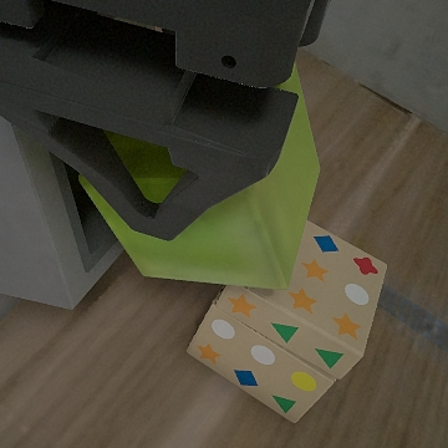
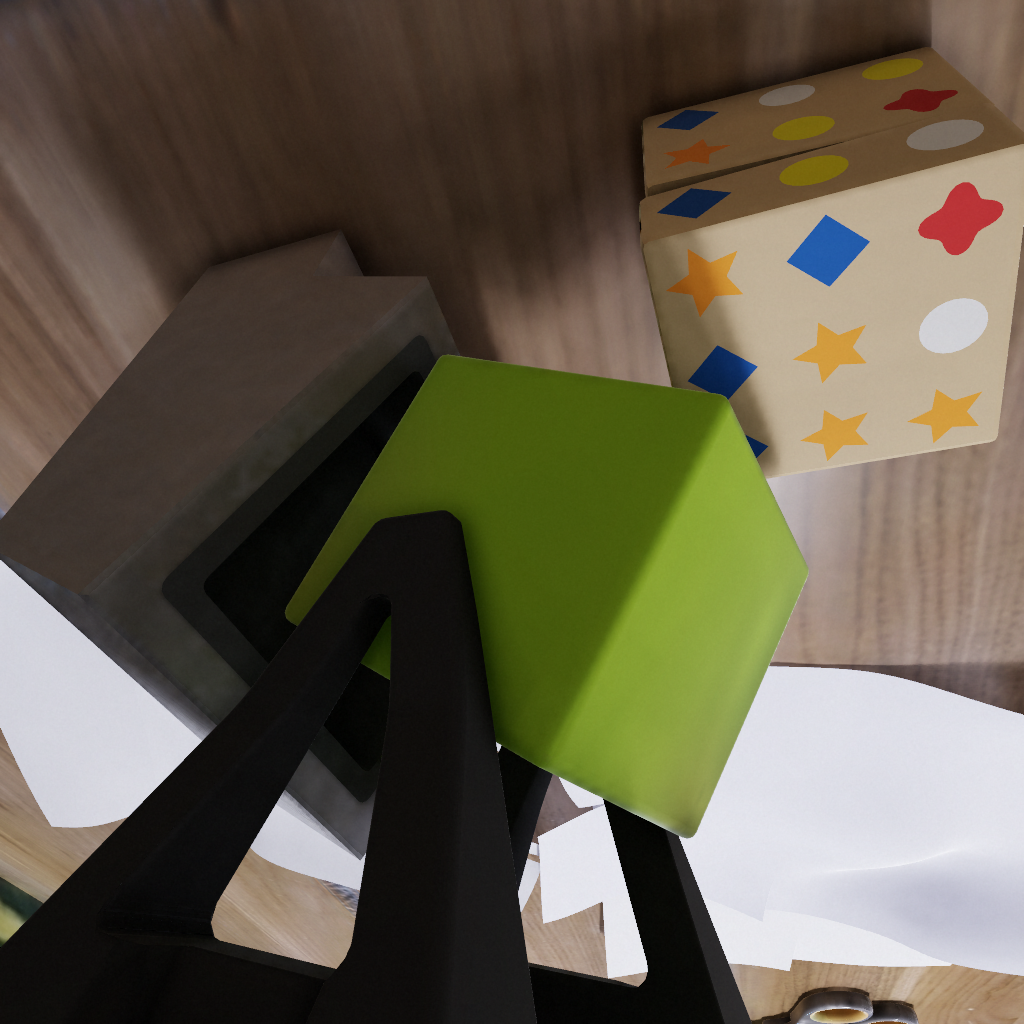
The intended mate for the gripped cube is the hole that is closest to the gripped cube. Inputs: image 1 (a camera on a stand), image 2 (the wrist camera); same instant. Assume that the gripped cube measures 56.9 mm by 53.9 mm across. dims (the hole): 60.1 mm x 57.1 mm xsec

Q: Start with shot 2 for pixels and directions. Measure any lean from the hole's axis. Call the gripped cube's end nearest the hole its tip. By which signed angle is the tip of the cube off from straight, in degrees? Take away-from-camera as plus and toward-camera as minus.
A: +3°
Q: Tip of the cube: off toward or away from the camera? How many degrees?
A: Away, 3°
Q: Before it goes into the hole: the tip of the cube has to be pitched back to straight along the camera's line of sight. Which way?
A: Toward the lens
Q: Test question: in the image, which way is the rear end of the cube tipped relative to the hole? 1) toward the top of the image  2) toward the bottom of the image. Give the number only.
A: 2
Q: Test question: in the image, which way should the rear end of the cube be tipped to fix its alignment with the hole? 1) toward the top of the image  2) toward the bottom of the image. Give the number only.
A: 1
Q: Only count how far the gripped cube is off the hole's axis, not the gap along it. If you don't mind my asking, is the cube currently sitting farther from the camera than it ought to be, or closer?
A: farther
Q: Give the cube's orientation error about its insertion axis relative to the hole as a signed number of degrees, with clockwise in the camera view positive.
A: -18°
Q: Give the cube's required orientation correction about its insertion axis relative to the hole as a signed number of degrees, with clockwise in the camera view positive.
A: 18°
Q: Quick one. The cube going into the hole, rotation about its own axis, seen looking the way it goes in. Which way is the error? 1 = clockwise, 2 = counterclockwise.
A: 2
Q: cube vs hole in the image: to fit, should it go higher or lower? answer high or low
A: low
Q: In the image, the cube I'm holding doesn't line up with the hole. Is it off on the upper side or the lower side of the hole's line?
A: upper
